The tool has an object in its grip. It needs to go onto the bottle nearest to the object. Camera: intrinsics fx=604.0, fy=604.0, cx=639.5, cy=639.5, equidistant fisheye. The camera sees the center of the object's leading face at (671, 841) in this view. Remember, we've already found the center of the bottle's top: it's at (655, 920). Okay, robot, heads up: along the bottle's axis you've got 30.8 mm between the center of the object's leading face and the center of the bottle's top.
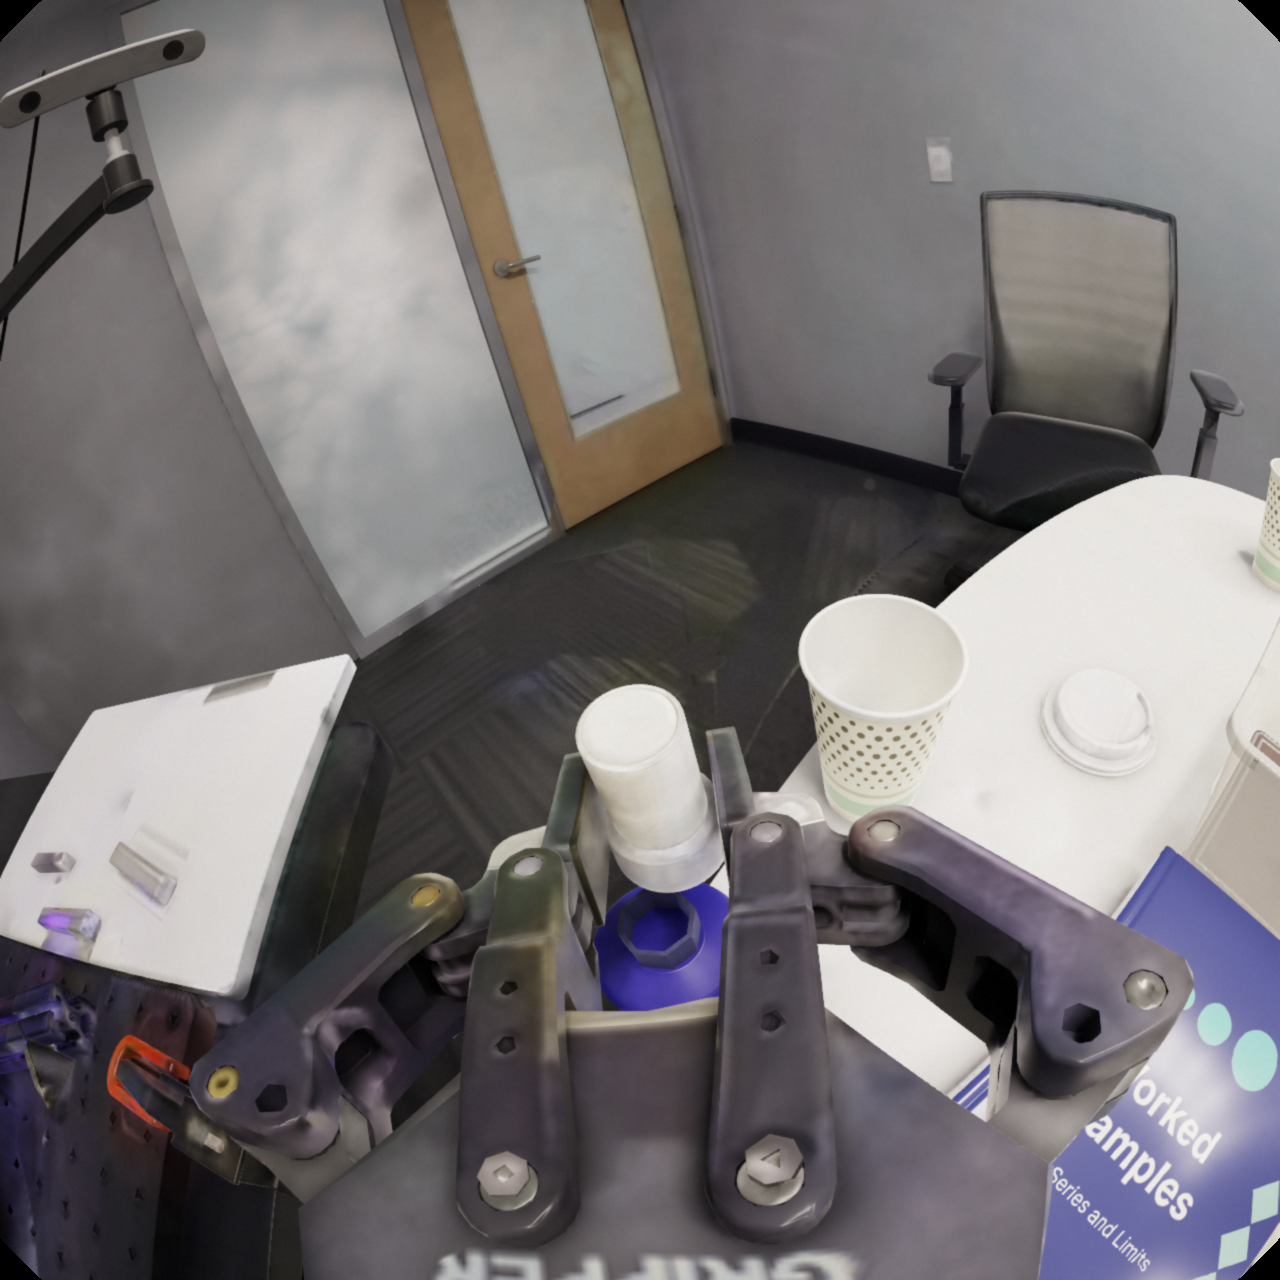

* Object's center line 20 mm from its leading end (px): (656, 799)
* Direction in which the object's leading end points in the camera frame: [0.21, 0.73, 0.65]
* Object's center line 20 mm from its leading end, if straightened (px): (655, 795)
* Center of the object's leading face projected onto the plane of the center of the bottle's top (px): (690, 894)
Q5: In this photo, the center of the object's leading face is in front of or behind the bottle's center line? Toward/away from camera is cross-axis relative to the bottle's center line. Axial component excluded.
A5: Behind
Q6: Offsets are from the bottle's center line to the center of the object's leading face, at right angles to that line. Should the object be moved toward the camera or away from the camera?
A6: toward the camera
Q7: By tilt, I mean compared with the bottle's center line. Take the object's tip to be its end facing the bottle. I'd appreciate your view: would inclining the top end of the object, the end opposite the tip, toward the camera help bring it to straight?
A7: No
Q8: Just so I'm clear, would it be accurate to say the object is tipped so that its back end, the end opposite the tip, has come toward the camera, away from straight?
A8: Yes
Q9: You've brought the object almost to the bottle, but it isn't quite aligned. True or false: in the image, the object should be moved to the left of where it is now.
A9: True
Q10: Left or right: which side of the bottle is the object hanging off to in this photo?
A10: right
